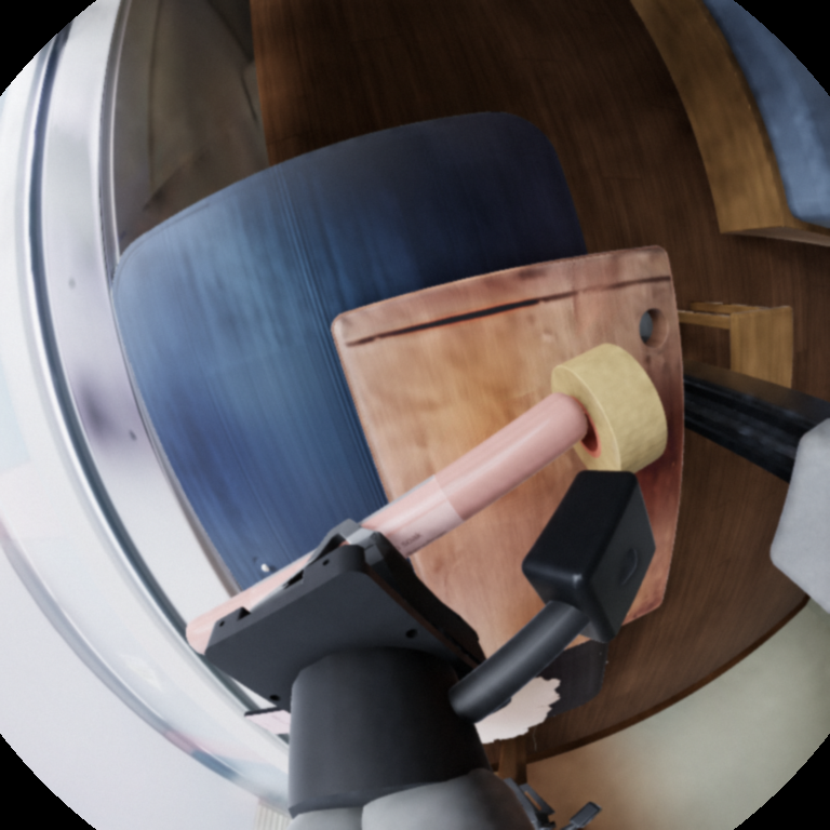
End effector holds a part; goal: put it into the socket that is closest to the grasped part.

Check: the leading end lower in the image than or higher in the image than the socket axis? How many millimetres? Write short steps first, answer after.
Leading end at (577, 408), socket at (582, 427)
Gap along the axis ≈ 2.2 mm
Pushed straight in, it lands at (581, 406)
Its miss has a component of 19.0 px up in the image
Scale that way ≈ 1.83 px/mm
Offset = 19.0 / 1.83 = 10.4 mm
Answer: 10.4 mm higher
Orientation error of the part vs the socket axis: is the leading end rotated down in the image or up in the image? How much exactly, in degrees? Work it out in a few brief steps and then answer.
Leading end at (577, 408)
50 mm back along its center line: (502, 463)
If it were straight, that would be at (494, 449)
The difference has a component of 15.3 px down in the image
At about 1.95 px/mm, that's 15.3 / 1.95 = 7.8 mm
Its tail end leans asin(7.8 / 50) = 9° that way, so its leading end points up in the image
Answer: 9° up
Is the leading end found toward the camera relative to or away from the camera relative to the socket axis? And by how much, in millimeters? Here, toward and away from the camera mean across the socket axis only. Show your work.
Leading end at (577, 408), socket at (582, 427)
Gap along the axis ≈ 2.2 mm
Pushed straight in, it lands at (581, 406)
Its miss has a component of 7.9 px toward the camera
Scale that way ≈ 0.6 px/mm
Offset = 7.9 / 0.6 = 13.2 mm
Answer: 13.2 mm toward
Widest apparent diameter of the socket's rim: 55 px
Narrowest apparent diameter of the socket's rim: 18 px
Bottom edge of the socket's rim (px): (594, 452)
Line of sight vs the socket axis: 71°
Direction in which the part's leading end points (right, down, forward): [0.82, -0.56, -0.06]
